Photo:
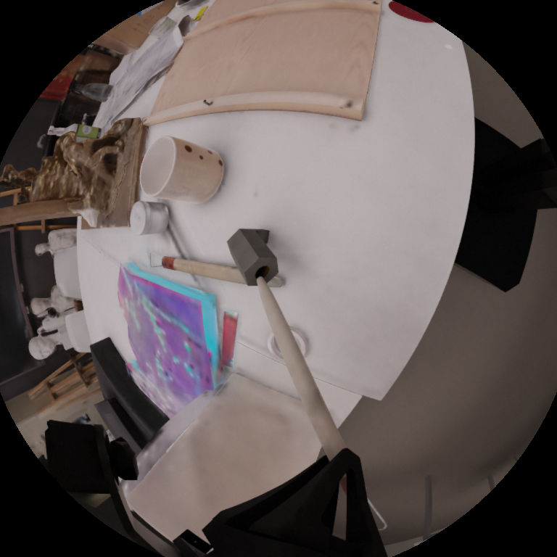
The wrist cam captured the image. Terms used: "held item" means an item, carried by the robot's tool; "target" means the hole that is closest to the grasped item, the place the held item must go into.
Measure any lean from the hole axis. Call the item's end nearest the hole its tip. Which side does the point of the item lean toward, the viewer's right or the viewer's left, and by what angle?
The viewer's right, 7°
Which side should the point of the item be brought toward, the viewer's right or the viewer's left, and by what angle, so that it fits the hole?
The viewer's left, 7°
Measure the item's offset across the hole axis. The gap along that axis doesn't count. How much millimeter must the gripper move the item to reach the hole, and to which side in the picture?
5.2 mm to the right
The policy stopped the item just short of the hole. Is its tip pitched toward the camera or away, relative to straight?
Its tip is pitched away from the camera.
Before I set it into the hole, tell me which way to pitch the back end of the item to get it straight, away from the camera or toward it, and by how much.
Away from the camera by 3°
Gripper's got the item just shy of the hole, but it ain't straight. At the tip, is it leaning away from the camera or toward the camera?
Away
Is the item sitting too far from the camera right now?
Yes
